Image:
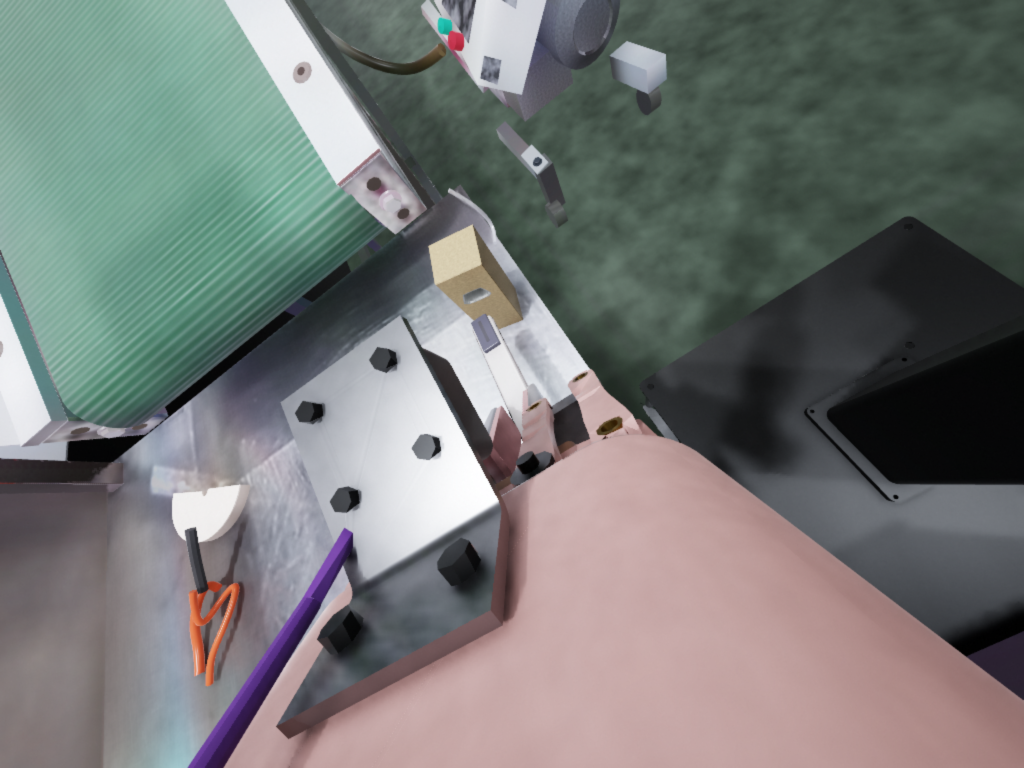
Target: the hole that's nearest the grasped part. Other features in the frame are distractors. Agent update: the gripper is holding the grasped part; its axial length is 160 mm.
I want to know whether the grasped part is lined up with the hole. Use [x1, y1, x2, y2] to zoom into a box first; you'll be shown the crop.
[400, 240, 570, 410]
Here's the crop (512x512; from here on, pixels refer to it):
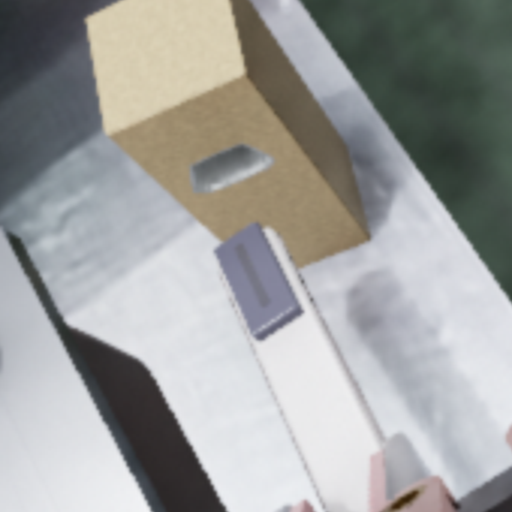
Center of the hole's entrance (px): (226, 168)
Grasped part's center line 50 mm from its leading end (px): (320, 410)
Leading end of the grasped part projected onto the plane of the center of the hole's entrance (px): (224, 160)
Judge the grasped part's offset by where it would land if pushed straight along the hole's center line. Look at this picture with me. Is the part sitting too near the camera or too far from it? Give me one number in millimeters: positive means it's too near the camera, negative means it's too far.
+3.0 mm
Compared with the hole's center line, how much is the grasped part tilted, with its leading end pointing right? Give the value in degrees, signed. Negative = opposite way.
-10
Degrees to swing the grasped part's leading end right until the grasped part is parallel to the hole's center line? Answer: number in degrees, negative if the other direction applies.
+10
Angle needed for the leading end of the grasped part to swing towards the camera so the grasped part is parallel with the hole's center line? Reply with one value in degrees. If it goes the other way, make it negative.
+14
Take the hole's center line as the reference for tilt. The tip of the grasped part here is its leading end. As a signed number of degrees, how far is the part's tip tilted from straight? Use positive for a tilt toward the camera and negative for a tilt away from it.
-14°
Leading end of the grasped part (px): (241, 245)
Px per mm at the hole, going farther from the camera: 2.5
